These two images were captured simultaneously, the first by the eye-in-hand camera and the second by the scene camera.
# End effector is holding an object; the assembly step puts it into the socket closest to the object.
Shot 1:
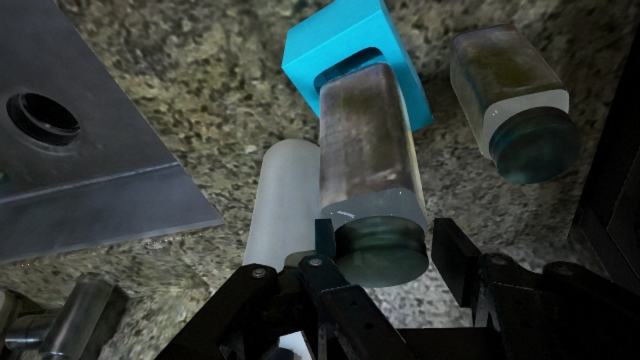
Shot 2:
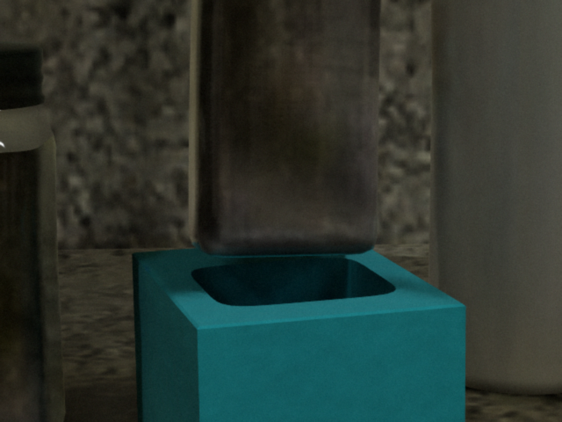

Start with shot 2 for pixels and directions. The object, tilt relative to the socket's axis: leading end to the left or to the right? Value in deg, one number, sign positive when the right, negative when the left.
0
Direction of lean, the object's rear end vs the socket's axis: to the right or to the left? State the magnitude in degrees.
0 deg
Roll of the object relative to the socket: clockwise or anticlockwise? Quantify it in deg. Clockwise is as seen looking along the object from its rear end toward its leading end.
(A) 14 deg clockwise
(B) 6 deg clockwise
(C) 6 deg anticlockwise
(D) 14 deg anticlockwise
B
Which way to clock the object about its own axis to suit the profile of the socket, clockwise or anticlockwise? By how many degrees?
anticlockwise, 6 deg
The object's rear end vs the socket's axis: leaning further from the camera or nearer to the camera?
further
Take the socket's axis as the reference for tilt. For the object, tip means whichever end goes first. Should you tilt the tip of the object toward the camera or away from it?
away
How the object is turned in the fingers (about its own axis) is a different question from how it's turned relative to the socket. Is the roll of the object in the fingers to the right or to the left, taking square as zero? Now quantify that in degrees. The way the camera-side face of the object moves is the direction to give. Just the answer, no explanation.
right, 26 deg
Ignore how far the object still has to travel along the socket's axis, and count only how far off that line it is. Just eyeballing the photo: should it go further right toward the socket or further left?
It should go further right.
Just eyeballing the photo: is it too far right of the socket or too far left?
It's too far left.
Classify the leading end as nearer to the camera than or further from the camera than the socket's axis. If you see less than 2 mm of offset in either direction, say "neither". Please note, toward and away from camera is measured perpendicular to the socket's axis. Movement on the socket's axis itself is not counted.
neither
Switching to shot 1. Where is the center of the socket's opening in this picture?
(358, 90)
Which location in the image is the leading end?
(363, 97)
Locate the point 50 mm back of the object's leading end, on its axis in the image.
(371, 156)
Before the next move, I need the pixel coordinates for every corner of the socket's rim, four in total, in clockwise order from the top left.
(307, 79), (377, 41), (407, 101), (343, 130)
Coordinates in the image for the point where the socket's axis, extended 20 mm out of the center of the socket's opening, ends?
(360, 108)
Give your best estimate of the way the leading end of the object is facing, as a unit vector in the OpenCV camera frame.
[-0.02, -0.80, 0.60]
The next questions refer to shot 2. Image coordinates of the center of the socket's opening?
(290, 280)
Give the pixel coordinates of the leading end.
(280, 249)
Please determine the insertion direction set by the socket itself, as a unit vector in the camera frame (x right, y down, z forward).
[0.02, 0.98, 0.18]
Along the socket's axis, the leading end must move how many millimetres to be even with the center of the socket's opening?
8.2 mm
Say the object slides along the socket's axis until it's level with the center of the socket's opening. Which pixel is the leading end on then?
(280, 280)
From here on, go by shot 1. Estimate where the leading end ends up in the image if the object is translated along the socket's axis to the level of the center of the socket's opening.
(362, 90)
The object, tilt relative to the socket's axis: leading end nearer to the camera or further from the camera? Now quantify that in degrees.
nearer, 7 deg
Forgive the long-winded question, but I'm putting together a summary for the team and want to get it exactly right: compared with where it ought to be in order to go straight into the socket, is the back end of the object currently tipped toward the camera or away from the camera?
Away
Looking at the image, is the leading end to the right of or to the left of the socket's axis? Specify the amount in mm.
right, 2.6 mm
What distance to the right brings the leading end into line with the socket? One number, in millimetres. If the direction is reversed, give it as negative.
-2.6
